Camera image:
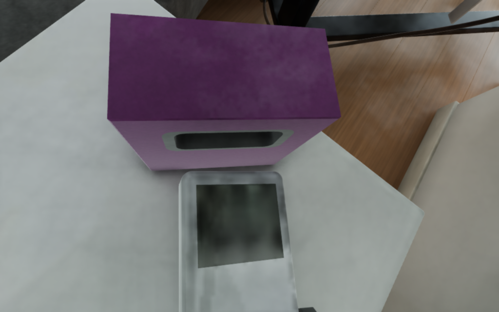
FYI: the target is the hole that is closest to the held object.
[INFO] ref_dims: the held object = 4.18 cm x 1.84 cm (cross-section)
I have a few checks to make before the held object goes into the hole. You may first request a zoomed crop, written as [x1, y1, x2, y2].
[110, 32, 390, 312]
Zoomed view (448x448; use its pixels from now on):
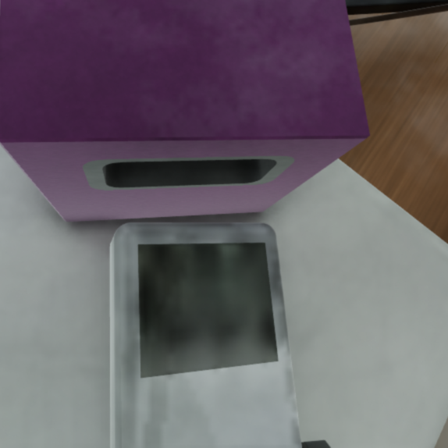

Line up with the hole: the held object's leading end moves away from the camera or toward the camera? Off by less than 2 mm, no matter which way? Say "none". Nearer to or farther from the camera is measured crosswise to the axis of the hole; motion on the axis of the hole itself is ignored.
Away

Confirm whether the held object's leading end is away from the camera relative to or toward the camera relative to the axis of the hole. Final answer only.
Toward

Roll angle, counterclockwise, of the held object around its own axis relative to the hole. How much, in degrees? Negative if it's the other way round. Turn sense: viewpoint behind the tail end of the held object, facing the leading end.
-8

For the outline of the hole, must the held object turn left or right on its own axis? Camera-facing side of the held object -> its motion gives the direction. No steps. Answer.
Left

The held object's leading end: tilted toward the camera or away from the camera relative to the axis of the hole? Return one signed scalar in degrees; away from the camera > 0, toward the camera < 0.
4

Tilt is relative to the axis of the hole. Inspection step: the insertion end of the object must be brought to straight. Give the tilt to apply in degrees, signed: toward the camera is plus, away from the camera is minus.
4°

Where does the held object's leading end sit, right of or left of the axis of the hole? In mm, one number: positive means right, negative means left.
0

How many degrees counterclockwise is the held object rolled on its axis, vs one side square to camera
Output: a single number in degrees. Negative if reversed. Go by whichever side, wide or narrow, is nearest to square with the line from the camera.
-16

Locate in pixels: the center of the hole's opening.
(190, 174)

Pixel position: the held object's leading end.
(193, 227)

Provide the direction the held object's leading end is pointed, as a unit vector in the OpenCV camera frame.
[-0.08, -0.95, 0.29]

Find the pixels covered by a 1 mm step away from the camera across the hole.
1.0

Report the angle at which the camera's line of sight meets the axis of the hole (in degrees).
73°

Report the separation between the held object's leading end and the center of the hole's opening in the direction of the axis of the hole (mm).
17 mm

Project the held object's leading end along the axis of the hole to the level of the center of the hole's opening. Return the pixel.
(188, 167)

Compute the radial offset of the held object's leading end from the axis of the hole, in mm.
6 mm
